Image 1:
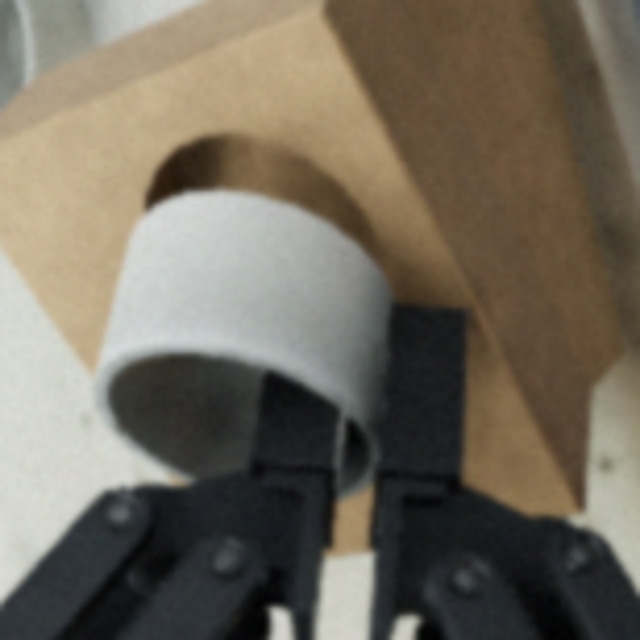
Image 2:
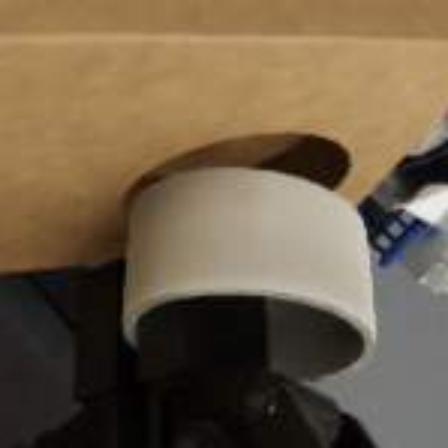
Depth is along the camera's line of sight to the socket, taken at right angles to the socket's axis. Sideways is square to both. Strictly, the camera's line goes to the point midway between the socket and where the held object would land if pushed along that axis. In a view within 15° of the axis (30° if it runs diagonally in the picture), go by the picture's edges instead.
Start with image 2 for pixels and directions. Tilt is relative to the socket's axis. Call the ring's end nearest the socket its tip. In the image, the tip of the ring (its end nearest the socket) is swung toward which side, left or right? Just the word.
right
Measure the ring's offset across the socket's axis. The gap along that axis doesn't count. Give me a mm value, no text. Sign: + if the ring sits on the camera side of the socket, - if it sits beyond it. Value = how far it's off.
-1.8
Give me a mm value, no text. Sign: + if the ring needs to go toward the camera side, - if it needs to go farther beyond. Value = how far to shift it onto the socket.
1.8
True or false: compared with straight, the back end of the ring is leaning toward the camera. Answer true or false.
true
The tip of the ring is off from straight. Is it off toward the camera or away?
away
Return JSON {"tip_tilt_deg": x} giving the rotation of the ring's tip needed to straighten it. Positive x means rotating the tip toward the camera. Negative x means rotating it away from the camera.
{"tip_tilt_deg": 12}
